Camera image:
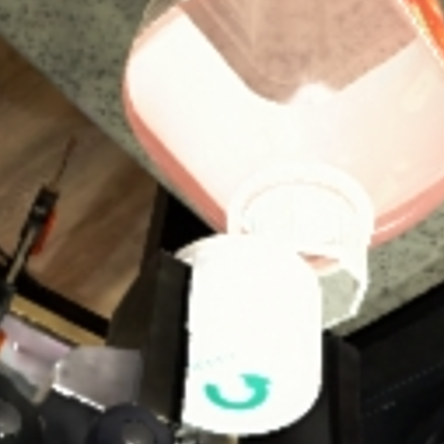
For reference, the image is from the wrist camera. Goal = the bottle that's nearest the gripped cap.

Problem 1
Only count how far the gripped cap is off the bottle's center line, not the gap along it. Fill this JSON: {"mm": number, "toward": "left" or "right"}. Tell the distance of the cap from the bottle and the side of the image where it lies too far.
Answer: {"mm": 12.7, "toward": "left"}
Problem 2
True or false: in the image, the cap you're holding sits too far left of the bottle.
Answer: True
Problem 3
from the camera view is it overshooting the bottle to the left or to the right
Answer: to the left
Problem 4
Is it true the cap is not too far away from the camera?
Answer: Yes
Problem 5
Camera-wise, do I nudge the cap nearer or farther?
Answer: farther
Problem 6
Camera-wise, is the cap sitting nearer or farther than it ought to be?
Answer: nearer
